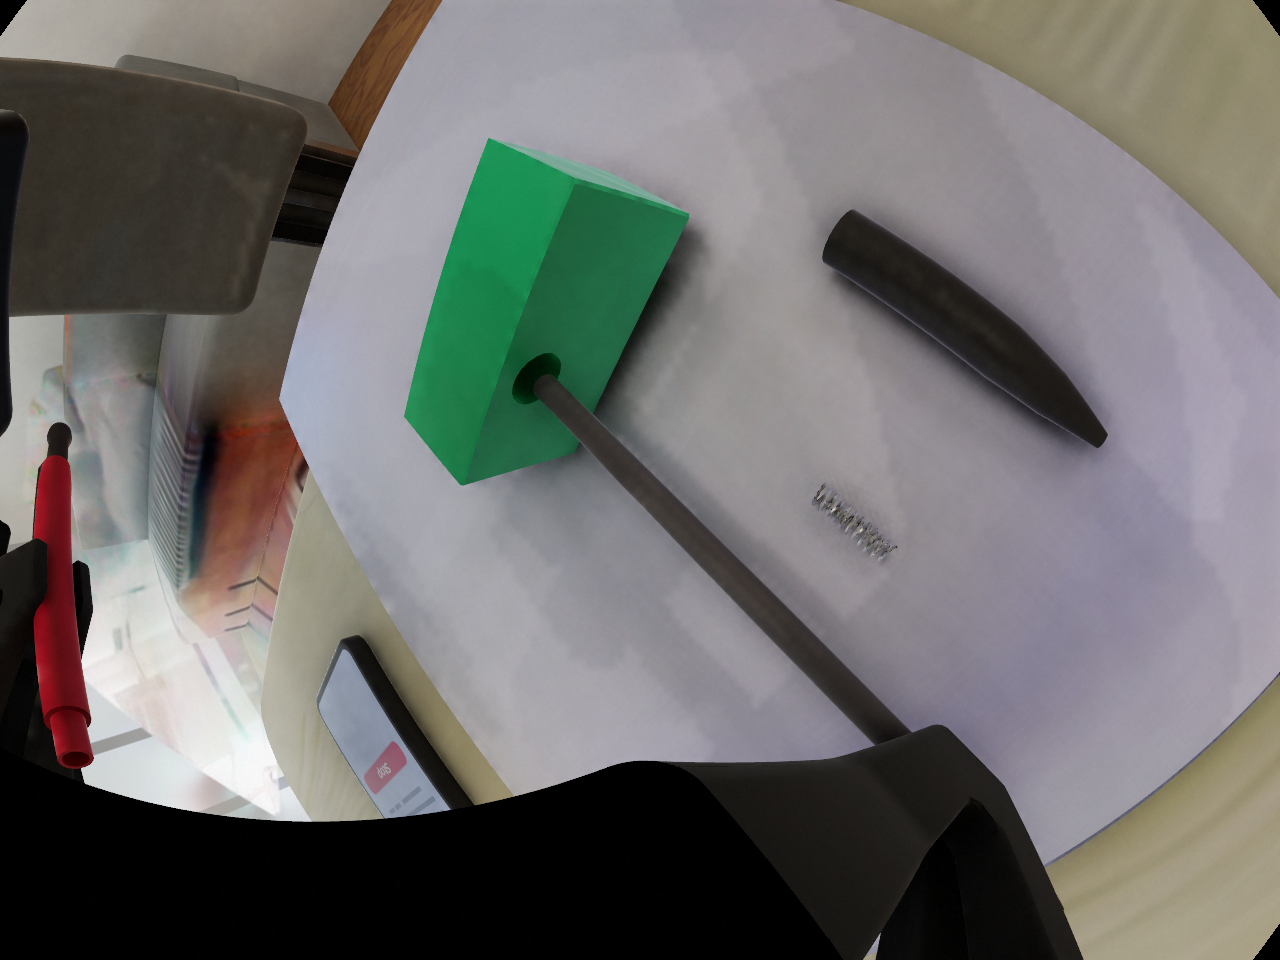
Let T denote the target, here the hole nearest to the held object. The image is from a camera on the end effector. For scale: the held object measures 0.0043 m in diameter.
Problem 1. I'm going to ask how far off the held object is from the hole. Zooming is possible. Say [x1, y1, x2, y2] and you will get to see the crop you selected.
[480, 300, 690, 510]
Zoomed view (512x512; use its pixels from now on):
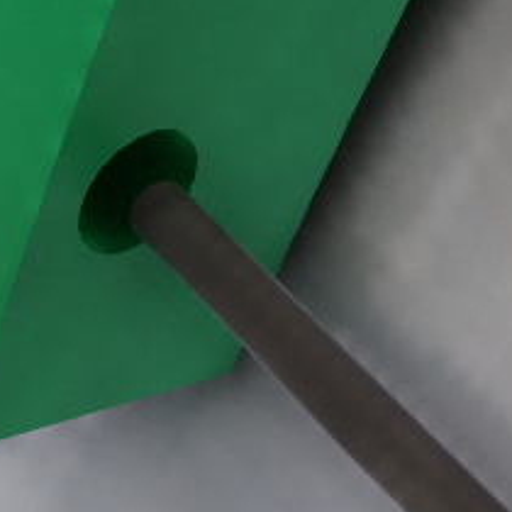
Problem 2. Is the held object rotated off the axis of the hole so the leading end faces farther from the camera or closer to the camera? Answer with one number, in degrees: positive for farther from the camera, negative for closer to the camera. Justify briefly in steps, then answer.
Leading end at x=156, y=207
20 mm back along its center line: x=335, y=389
If it were straight, that would be at x=358, y=390
The difference has a component of 14.9 px closer to the camera
At about 6.24 px/mm, that's 14.9 / 6.24 = 2.4 mm
Its tail end leans asin(2.4 / 20) = 7° that way, so its leading end points farther from the camera
Answer: 7
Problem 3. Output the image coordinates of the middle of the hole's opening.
x=139, y=193
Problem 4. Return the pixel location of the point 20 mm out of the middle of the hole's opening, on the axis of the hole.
x=339, y=373
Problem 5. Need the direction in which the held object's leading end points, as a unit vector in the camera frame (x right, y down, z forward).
[-0.63, -0.64, 0.44]
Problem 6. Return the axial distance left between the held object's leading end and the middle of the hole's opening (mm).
1.4 mm
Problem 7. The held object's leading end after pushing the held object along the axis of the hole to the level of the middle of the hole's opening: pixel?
x=144, y=196
